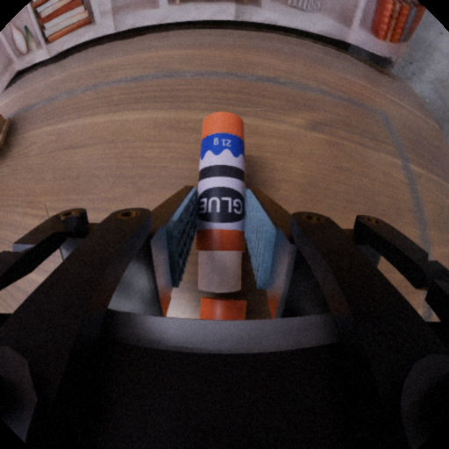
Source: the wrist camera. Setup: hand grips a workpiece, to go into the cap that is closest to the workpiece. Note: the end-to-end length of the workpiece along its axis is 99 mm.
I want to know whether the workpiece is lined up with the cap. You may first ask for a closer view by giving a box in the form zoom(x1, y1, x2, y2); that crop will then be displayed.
zoom(80, 130, 300, 350)
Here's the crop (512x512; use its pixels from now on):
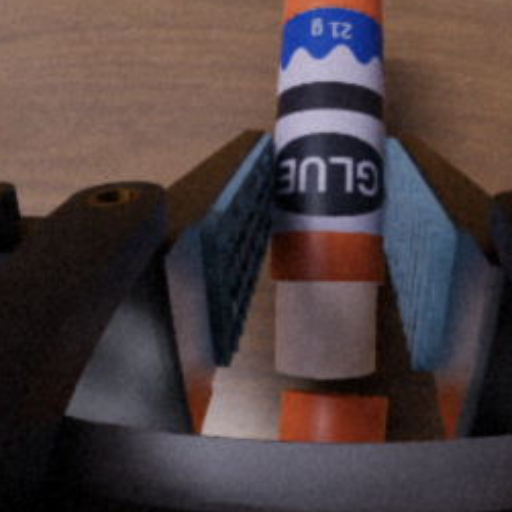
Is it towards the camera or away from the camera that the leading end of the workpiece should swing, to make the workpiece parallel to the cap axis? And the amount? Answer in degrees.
towards, 12°
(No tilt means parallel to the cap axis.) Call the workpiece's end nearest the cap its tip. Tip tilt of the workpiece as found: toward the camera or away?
As found, the tip is tilted 12° away from the camera.
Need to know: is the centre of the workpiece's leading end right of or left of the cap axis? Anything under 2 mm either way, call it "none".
left
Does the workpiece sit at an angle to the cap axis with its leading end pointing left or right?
right
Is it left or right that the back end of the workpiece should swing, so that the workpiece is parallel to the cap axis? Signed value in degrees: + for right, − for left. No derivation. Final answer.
4
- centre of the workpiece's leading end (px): x=325, y=368
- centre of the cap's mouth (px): x=335, y=394
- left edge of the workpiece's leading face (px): x=275, y=367
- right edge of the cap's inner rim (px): x=382, y=398
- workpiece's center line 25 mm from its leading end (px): x=327, y=261
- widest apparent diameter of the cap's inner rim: 94 px
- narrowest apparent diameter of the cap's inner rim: 3 px
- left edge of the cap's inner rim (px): x=288, y=389
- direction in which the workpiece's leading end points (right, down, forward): [-0.02, 0.99, -0.13]
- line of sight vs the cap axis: 88°
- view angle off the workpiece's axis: 79°
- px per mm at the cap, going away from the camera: 0.1
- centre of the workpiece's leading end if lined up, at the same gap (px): x=337, y=370
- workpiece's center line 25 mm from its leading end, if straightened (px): x=334, y=264
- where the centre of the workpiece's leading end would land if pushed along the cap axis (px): x=322, y=394
